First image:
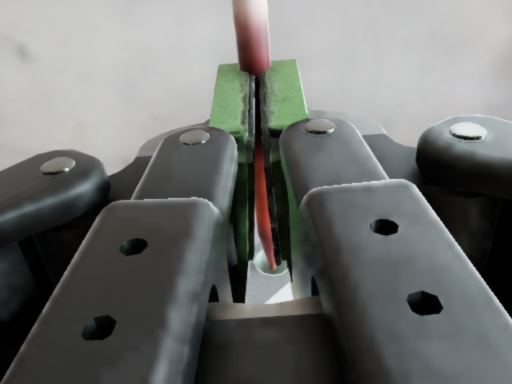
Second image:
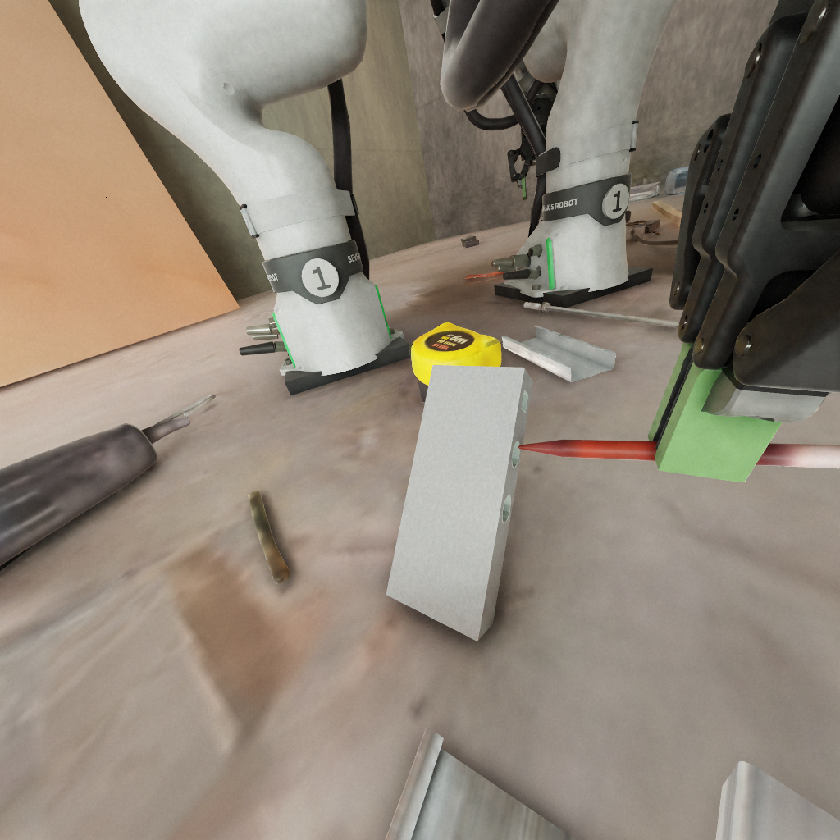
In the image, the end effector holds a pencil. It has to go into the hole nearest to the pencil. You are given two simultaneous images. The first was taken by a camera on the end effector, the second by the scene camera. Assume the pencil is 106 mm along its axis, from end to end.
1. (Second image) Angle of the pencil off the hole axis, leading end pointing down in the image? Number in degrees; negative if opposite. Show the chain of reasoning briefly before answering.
Leading end at (518, 446)
50 mm back along its center line: (663, 451)
If it were straight, that would be at (664, 470)
The difference has a component of 18.9 px up in the image
At about 2.86 px/mm, that's 18.9 / 2.86 = 6.6 mm
Its back end leans asin(6.6 / 50) = 8° that way, so its leading end points down in the image
Answer: 8
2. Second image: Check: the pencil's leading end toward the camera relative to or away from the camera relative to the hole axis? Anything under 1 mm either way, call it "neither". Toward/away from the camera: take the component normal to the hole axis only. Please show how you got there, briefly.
The second image: leading end at (518, 446), hole at (515, 454)
The first image: leading end at (272, 269), hole at (271, 261)
Let g be the gap along the axis, d the offset away from the second image's camera, and s the offset downward in the second image
s ≈ -3.4 mm
In the second image it looks 0.4 mm out along the axis: 0.97 g + 0.24 d = 0.4
In the first image it looks 0.7 mm across the axis (right is positive): -0.86 d + 0.52 s = 0.7
Solving: g = 1.1 mm, d = -2.9 mm
Answer: toward
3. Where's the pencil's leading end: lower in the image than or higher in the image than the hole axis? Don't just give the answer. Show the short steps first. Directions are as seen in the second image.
Leading end at (518, 446), hole at (515, 454)
Gap along the axis ≈ 1.2 mm
Pushed straight in, it lands at (515, 446)
Its miss has a component of 7.8 px up in the image
Scale that way ≈ 2.32 px/mm
Offset = 7.8 / 2.32 = 3.4 mm
Answer: higher
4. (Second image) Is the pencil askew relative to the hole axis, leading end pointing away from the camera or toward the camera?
toward
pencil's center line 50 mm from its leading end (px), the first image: (261, 142)
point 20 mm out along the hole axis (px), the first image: (277, 216)
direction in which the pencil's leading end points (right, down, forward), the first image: [0.08, 0.75, 0.66]
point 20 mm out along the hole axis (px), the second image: (565, 463)
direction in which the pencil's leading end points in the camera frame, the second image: [-0.90, 0.01, 0.44]
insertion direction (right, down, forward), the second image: [-0.84, -0.11, 0.52]
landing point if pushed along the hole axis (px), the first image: (272, 271)
